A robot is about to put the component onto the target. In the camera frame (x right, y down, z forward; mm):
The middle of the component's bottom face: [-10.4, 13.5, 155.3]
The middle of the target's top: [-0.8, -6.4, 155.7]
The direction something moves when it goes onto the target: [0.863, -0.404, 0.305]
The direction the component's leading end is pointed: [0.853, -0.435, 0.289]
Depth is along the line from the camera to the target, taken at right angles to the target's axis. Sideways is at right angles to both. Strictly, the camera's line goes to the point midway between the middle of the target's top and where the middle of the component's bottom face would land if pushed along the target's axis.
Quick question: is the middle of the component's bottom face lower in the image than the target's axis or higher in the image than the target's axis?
lower
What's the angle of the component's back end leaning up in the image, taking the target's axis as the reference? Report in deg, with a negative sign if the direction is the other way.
-2
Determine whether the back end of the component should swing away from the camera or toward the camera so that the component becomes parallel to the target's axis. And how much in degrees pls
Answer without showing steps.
toward, 1 degree
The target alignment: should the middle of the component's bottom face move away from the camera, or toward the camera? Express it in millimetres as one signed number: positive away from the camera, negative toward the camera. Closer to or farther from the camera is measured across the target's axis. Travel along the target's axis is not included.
-5
